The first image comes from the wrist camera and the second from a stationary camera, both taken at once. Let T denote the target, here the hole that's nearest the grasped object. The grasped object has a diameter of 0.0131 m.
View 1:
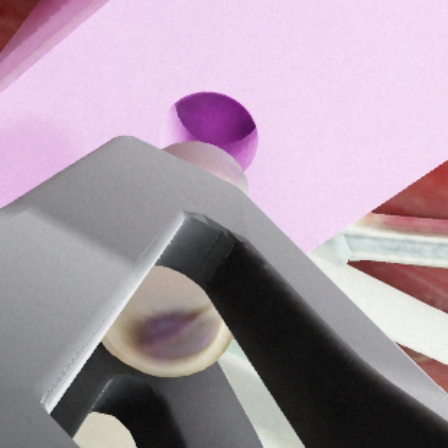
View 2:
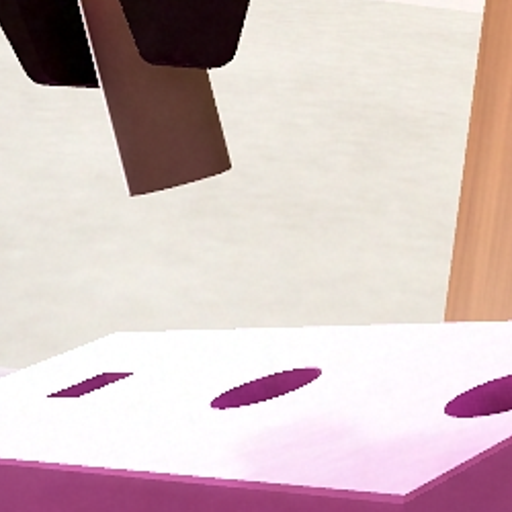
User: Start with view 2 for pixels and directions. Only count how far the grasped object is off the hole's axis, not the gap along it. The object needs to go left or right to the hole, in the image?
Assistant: Right
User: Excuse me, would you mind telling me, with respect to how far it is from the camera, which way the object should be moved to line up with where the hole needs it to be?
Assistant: Nearer the camera
